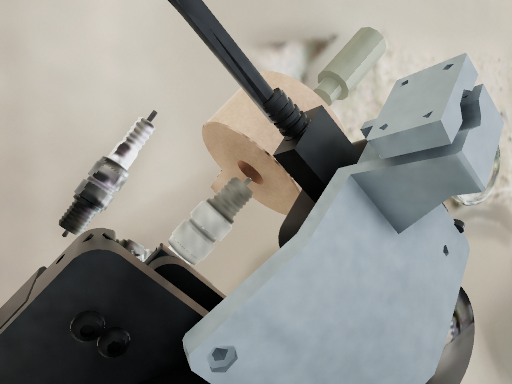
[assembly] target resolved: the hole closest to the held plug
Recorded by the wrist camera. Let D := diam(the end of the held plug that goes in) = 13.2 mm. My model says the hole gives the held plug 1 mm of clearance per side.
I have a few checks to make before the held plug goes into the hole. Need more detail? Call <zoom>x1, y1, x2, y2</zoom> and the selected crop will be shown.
<zoom>160, 120, 300, 260</zoom>
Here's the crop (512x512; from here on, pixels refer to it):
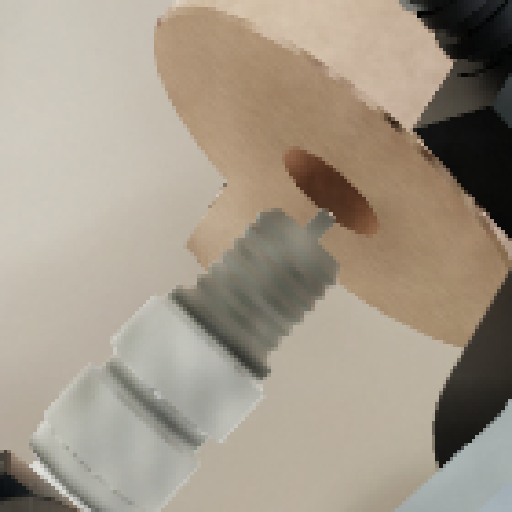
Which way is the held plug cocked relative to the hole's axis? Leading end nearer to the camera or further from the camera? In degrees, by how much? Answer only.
13° nearer
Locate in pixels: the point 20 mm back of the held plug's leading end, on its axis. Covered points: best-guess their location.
[221, 331]
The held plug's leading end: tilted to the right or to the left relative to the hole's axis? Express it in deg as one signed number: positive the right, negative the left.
+1
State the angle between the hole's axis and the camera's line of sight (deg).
71
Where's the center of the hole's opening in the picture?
[330, 192]
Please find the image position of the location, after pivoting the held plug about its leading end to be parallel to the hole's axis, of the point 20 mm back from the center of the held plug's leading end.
[225, 330]
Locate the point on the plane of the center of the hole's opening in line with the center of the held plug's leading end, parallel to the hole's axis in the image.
[337, 205]
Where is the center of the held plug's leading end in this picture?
[331, 212]
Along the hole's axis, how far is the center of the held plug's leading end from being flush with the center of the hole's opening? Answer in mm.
1 mm
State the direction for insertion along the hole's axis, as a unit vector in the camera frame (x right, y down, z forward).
[0.63, -0.72, 0.30]
